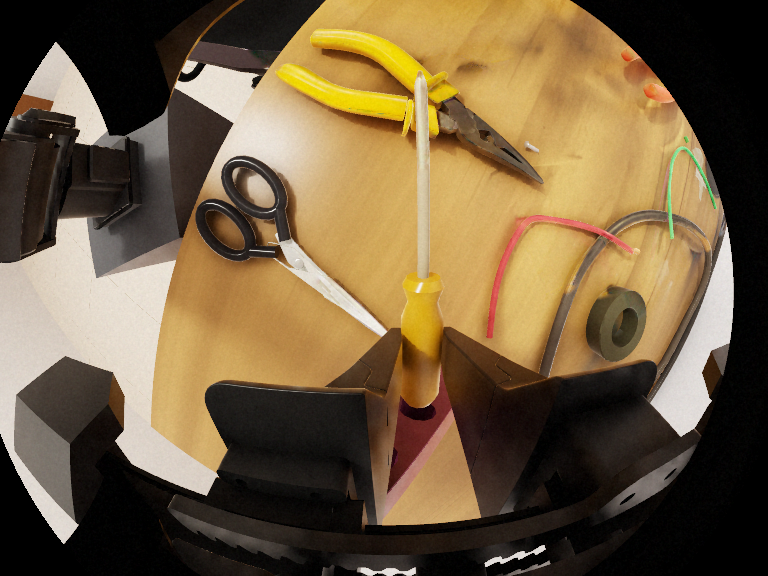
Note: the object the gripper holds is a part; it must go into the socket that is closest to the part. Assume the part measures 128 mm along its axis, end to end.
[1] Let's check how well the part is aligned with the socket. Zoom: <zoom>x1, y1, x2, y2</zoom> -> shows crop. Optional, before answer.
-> <zoom>310, 230, 560, 480</zoom>
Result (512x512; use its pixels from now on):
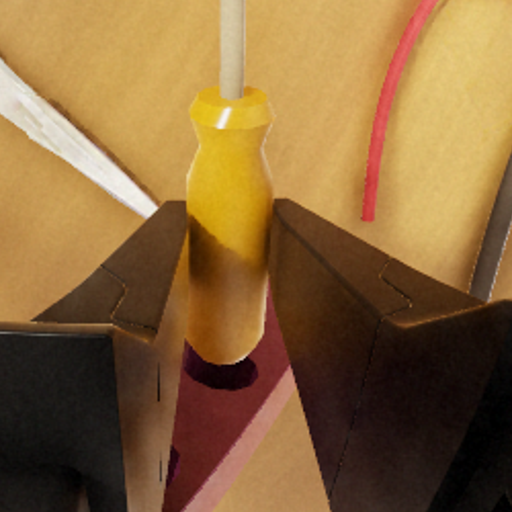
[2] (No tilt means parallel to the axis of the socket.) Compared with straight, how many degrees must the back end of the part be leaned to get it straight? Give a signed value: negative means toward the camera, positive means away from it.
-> +13°
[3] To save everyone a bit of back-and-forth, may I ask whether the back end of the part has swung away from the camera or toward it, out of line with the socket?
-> Toward
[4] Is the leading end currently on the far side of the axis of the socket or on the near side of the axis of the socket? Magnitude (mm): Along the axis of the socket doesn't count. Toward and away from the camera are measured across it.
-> near side, 8.4 mm
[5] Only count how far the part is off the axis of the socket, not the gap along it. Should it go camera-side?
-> No.
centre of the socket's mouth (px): [219, 365]
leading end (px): [222, 349]
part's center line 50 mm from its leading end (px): [231, 139]
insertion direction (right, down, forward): [-0.17, 0.96, 0.20]
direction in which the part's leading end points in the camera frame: [0.03, 0.93, 0.37]
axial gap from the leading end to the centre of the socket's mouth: 10.3 mm
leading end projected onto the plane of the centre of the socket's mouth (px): [211, 385]
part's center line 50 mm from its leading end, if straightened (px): [277, 128]
